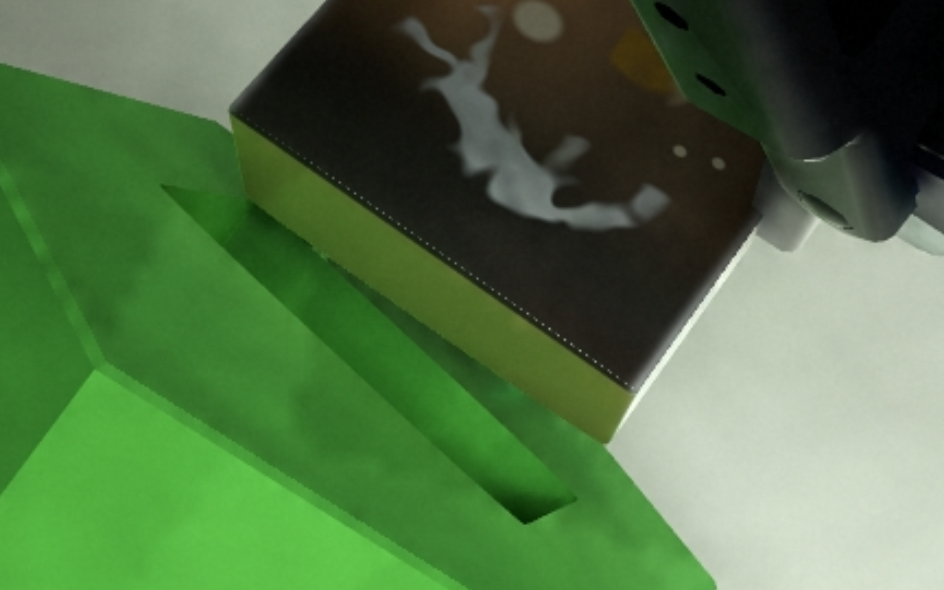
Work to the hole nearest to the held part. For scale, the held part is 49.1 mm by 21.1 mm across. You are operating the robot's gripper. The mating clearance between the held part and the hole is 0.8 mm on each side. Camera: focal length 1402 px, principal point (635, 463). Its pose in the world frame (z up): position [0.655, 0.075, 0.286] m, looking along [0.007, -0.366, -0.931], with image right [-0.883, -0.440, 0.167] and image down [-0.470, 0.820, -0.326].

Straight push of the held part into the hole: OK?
Not yet. Tilt the held part's tail end 32° toward the camera, pivoting on its leading end. Twist it 5° clockwise, as seen from its tail end. Then push it straight in.

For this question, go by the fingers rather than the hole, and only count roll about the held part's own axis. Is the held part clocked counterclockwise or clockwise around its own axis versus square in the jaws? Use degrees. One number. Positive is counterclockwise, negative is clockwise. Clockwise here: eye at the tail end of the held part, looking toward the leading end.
1

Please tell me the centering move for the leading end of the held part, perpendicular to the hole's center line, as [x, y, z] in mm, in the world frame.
[0.0, 0.0, -0.1]

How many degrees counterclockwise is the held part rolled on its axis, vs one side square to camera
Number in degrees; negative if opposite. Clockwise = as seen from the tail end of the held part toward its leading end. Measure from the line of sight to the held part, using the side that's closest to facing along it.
-12

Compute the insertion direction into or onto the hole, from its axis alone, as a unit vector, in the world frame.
[0.22, 0.80, -0.55]

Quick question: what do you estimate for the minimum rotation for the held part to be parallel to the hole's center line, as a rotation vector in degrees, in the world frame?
[-31, 3, -8]
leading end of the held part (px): (426, 290)
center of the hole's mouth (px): (379, 349)
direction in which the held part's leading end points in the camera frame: [-0.55, 0.78, -0.32]
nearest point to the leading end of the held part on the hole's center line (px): (426, 290)
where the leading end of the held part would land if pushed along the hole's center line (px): (379, 349)
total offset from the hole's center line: 0.0 cm
